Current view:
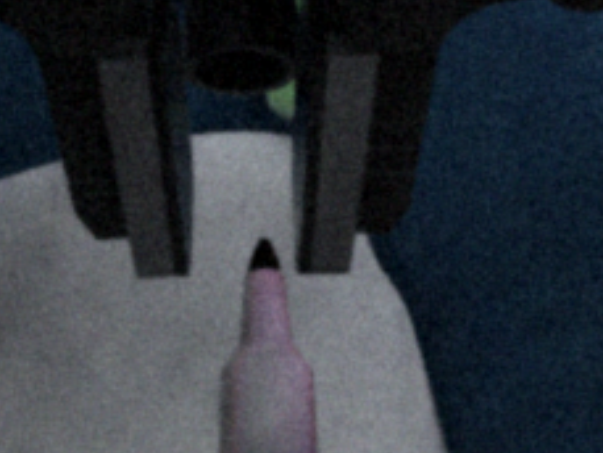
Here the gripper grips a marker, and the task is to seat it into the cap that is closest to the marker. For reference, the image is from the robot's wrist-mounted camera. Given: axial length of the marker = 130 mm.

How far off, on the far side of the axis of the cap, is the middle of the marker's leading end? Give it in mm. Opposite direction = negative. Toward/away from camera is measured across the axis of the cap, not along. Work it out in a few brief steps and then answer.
Leading end at [263, 241], cap at [240, 71]
Gap along the axis ≈ 22.4 mm
Pushed straight in, it lands at [261, 89]
Its miss has a component of 18.2 px away from the camera
Scale that way ≈ 3.15 px/mm
Offset = 18.2 / 3.15 = 5.8 mm
Answer: 5.8

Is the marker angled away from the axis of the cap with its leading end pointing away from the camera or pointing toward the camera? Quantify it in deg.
Away, 18°

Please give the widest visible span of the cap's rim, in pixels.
93 px

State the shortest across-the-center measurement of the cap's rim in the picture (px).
40 px

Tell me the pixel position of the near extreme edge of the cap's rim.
[240, 50]

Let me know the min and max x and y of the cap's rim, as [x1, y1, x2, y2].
[194, 50, 287, 90]

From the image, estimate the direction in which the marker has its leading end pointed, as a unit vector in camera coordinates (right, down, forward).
[-0.01, -0.93, 0.35]

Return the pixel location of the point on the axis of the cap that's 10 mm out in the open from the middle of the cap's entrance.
[241, 138]

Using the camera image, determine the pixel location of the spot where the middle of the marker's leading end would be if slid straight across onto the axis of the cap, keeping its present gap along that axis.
[241, 228]

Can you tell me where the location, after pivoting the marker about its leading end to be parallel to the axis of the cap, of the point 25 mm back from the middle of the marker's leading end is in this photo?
[266, 428]
